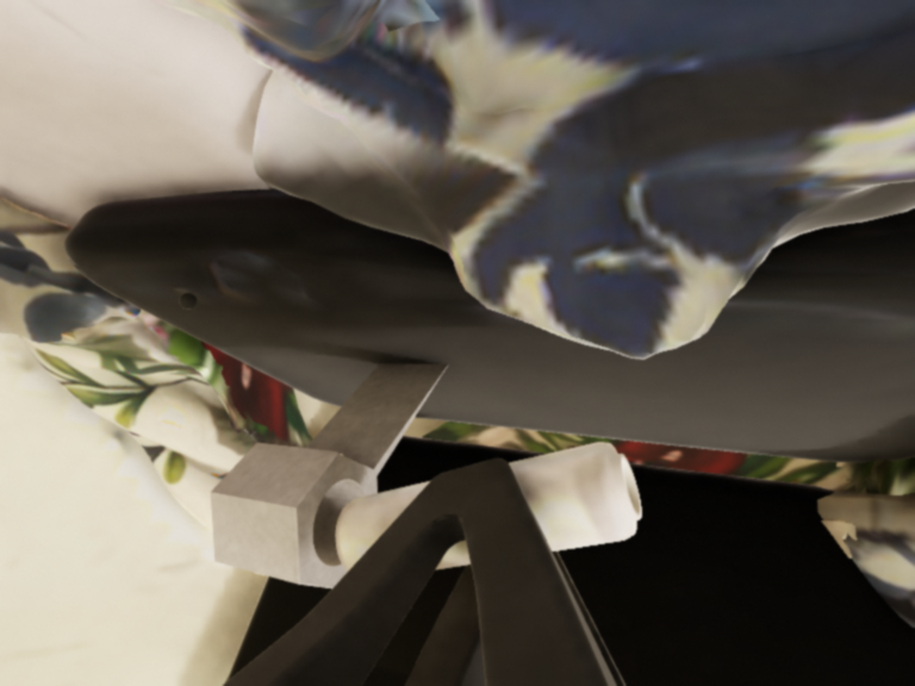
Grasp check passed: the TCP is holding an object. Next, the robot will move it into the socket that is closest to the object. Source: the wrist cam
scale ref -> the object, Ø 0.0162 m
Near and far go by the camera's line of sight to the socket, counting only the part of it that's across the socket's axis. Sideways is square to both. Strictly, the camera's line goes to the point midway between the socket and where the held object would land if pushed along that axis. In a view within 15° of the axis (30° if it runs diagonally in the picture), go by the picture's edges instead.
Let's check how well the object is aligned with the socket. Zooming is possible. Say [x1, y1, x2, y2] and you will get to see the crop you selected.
[150, 156, 680, 686]
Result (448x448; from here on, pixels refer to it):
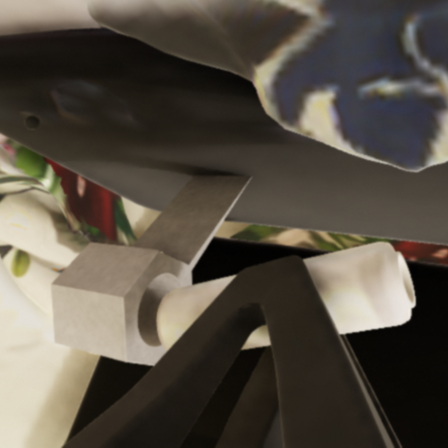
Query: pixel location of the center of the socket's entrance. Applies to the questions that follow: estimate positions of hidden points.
(162, 309)
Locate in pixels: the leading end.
(171, 324)
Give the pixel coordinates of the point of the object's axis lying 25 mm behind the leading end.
(260, 307)
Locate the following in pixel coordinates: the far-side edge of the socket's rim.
(182, 313)
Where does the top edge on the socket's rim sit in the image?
(171, 273)
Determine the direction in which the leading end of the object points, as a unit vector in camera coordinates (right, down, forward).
[-0.87, 0.30, 0.39]
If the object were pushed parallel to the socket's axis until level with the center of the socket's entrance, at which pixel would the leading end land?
(148, 319)
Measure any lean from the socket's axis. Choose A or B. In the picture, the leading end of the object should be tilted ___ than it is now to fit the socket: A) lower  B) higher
B
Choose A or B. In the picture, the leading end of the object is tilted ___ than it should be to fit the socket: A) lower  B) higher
A
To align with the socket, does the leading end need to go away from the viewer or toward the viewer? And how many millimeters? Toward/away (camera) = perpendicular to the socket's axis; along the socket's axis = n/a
4.4 mm away
